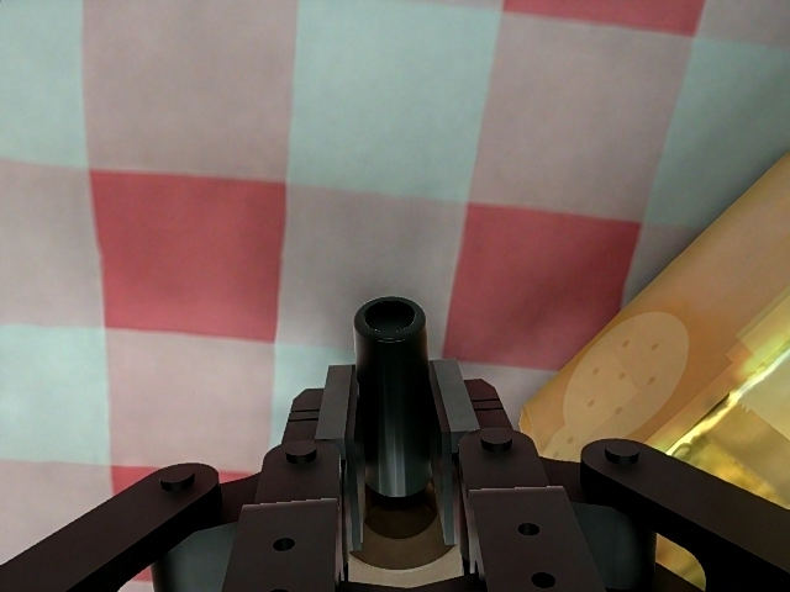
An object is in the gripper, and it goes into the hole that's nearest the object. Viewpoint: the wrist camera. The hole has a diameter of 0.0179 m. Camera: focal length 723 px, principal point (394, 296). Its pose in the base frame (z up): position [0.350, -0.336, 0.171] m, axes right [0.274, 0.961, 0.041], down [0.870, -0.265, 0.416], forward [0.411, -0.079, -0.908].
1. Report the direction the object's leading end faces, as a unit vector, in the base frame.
[0.95, -0.22, -0.20]

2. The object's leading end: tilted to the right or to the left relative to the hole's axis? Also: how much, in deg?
0°

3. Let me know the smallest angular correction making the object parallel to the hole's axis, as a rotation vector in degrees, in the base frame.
[1, 4, 0]

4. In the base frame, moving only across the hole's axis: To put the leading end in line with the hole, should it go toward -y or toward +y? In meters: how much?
-y, 0.001 m

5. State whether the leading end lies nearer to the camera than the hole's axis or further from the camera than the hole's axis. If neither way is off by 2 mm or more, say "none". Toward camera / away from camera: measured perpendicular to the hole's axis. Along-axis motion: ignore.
further

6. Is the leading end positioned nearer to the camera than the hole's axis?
no

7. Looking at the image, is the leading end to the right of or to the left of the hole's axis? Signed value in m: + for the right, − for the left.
0.000

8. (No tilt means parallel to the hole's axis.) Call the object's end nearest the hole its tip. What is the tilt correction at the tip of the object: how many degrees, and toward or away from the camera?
4° away from the camera

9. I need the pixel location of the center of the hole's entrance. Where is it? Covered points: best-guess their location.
(399, 503)

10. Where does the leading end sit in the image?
(398, 469)

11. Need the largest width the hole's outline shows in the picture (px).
79 px

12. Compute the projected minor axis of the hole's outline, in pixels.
69 px

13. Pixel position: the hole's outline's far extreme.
(396, 470)

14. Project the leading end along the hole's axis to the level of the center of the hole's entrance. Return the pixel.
(399, 485)

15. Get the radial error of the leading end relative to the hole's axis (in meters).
0.005 m

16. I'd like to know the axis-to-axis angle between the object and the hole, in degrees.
4°
